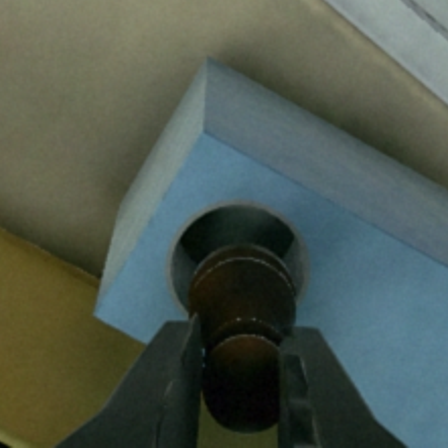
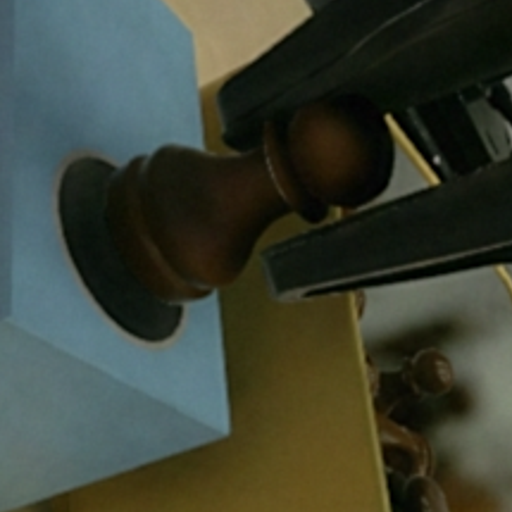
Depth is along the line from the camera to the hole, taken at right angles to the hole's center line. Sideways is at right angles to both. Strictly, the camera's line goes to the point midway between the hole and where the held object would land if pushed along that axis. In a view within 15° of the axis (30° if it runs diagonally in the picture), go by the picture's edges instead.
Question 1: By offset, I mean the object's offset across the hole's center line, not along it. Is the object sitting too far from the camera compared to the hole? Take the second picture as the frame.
Yes
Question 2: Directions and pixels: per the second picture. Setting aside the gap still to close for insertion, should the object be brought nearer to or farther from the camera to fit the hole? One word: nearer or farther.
nearer
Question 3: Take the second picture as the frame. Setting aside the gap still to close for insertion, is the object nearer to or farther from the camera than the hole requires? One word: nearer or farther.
farther
